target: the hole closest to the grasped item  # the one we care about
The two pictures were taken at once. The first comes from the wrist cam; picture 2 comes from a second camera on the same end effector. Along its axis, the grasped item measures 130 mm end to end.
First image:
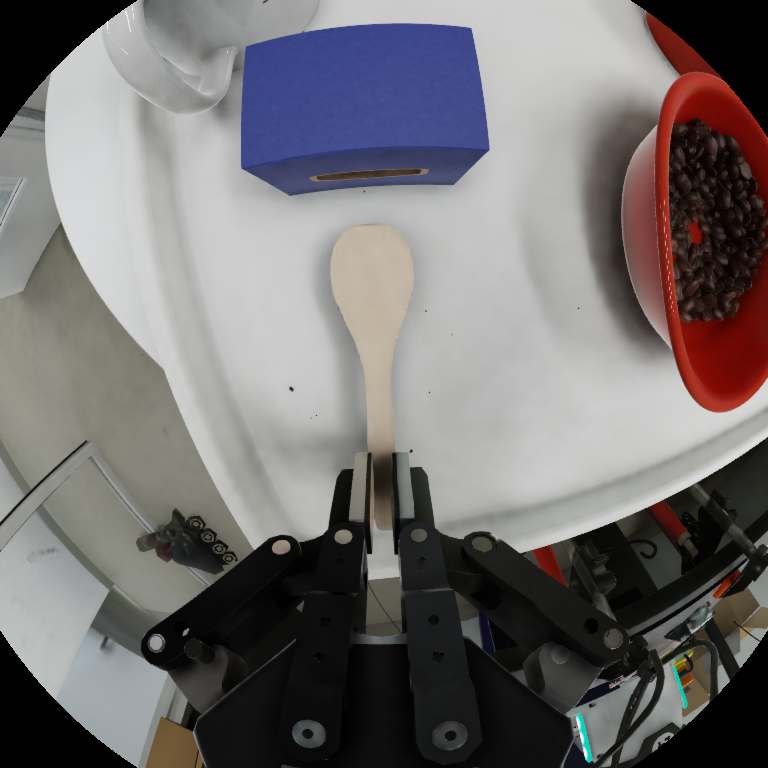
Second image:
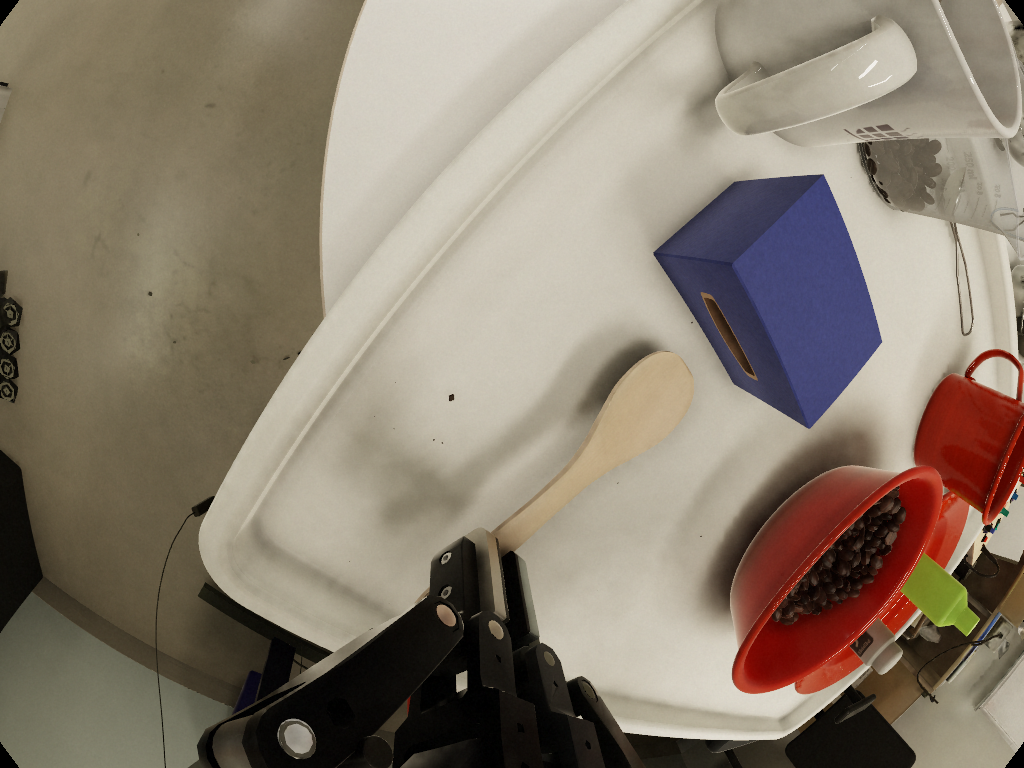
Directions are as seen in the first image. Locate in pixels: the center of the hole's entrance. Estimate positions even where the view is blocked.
[369, 174]

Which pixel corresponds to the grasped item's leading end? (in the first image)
[369, 223]

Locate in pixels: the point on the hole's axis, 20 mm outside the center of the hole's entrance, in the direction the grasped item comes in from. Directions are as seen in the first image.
[372, 228]

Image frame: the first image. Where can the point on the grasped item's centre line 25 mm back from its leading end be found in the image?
[373, 291]

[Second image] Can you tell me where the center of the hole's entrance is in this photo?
[728, 337]

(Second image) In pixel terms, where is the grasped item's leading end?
[685, 364]

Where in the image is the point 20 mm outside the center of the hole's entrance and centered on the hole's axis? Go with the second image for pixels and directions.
[689, 375]

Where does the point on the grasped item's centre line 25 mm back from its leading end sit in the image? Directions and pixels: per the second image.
[637, 415]

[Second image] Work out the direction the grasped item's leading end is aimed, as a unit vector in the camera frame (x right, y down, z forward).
[0.72, -0.69, 0.02]

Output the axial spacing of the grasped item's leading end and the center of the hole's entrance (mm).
17.7

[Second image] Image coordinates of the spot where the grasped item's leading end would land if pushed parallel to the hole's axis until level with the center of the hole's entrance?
[720, 332]

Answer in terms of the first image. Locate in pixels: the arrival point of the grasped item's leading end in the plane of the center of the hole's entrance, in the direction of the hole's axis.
[367, 177]

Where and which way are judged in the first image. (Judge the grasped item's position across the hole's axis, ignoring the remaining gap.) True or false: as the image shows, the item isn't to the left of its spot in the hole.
False

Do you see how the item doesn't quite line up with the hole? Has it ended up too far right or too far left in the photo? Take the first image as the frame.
It's ended up too far left.

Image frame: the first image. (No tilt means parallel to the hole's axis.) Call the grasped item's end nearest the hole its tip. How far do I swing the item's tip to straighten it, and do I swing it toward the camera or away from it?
7°, toward the camera

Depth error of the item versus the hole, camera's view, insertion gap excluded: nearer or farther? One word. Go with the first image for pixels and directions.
farther

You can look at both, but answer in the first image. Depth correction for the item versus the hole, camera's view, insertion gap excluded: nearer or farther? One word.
nearer

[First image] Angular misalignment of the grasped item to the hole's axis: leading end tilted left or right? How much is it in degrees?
0°

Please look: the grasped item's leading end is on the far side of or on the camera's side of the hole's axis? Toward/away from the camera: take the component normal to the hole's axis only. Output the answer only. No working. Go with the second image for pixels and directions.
Far side

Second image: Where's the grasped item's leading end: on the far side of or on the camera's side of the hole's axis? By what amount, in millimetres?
3.2 mm to the far side
